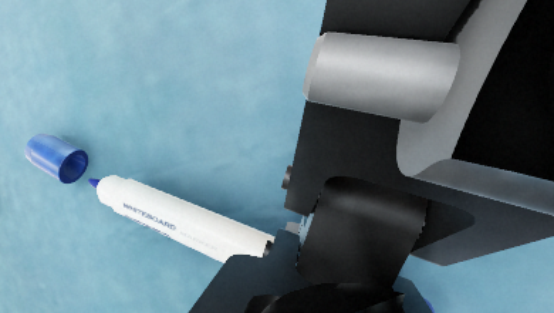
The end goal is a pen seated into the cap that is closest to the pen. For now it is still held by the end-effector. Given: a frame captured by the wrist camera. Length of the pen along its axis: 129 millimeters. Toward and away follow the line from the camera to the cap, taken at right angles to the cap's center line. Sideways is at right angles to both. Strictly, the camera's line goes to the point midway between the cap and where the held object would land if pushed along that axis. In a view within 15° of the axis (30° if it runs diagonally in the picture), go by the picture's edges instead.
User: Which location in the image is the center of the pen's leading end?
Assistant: x=89, y=180

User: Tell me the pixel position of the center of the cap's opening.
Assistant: x=74, y=167

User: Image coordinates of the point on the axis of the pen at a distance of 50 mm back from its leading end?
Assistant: x=183, y=221

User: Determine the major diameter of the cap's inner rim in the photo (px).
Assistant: 28 px

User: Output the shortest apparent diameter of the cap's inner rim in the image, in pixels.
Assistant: 17 px

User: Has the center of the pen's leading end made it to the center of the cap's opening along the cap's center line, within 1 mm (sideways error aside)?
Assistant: No

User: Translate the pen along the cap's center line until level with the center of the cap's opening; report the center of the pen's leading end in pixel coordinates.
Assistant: x=64, y=166

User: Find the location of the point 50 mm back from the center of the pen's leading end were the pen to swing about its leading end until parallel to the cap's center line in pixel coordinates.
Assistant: x=179, y=231

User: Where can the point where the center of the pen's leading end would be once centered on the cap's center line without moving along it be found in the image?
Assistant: x=99, y=180

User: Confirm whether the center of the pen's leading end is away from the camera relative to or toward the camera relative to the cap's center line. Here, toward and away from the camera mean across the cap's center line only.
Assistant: Toward

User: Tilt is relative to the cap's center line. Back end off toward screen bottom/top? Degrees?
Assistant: Toward screen top, 5°

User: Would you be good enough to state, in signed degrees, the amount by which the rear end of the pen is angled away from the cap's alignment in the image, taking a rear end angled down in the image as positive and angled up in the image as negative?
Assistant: -5°
